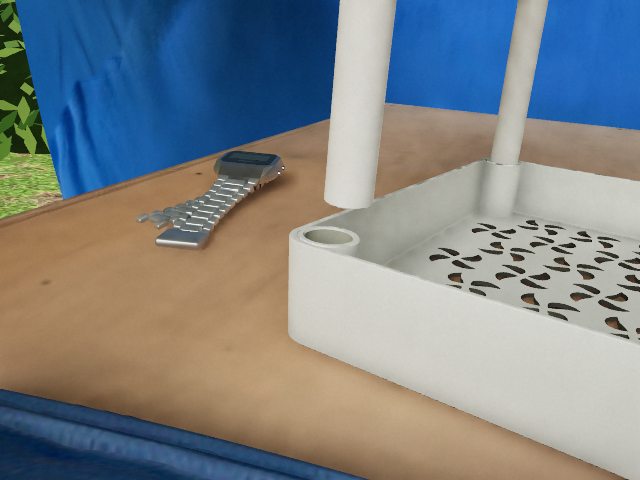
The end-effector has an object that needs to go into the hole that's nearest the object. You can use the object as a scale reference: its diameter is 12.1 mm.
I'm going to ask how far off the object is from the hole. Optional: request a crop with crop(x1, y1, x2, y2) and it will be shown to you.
crop(230, 30, 480, 280)
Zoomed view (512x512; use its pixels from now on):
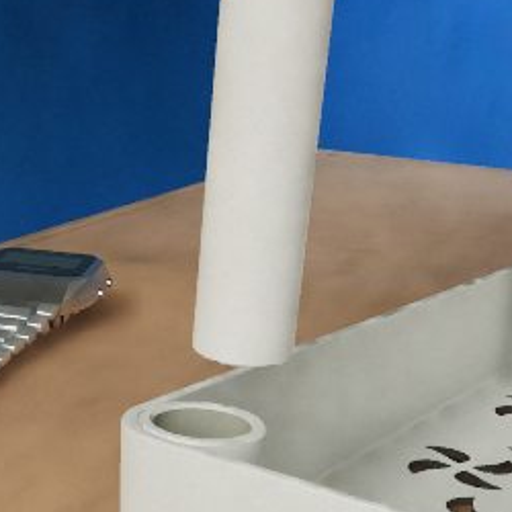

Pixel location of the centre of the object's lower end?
[242, 350]

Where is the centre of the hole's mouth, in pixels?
[202, 421]

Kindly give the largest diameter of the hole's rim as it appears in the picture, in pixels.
100

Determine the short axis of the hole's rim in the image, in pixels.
32

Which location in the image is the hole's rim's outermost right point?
[252, 425]

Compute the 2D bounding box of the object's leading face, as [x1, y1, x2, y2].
[192, 334, 292, 368]

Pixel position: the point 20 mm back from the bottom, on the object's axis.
[258, 185]

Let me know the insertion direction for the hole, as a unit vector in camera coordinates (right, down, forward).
[-0.07, 0.94, 0.33]

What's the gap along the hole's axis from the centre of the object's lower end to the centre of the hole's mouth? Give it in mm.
9.7 mm

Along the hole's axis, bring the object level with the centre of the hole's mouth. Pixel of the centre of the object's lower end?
[235, 426]

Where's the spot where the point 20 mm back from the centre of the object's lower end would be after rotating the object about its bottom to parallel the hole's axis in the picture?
[258, 183]

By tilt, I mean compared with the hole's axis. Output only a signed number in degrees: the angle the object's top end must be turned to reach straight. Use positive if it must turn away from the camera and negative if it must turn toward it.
4
